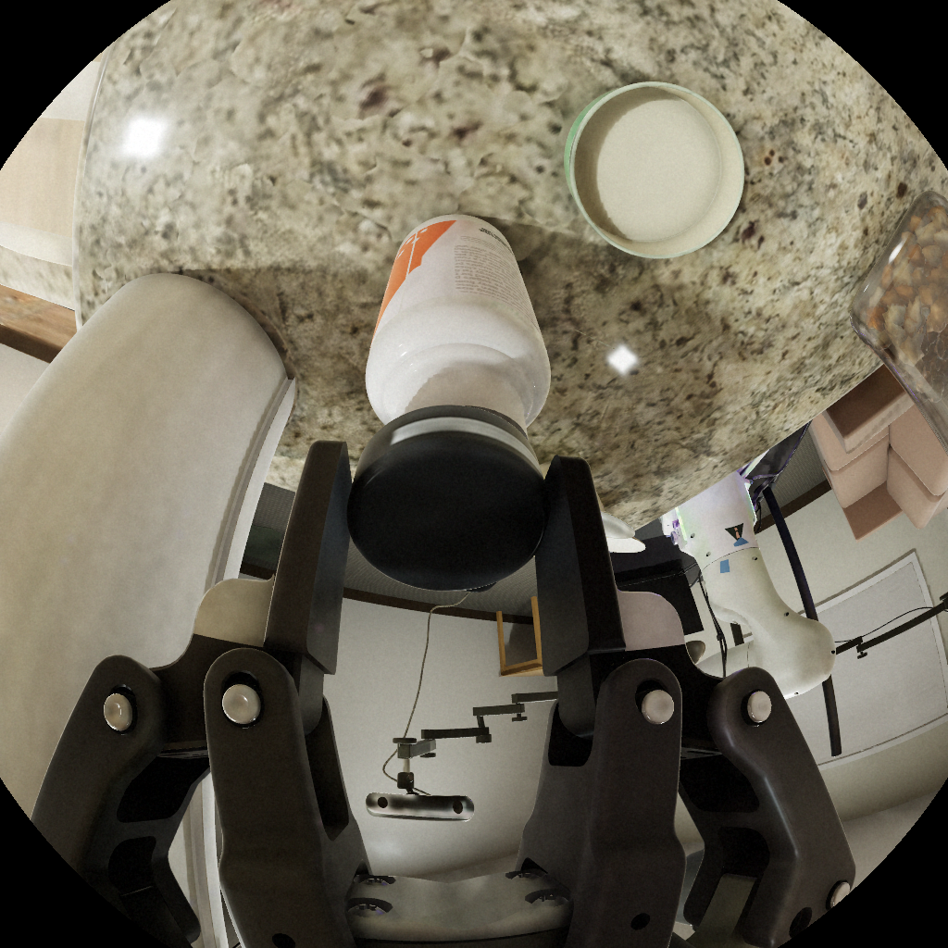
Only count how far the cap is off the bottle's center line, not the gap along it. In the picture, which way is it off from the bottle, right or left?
left
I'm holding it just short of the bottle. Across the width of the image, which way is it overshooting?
To the left.
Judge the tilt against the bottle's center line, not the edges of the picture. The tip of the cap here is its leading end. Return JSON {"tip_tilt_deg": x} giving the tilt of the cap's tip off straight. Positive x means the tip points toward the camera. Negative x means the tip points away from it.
{"tip_tilt_deg": -18}
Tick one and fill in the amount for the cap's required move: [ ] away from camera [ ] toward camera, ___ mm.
Toward camera, 0.6 mm
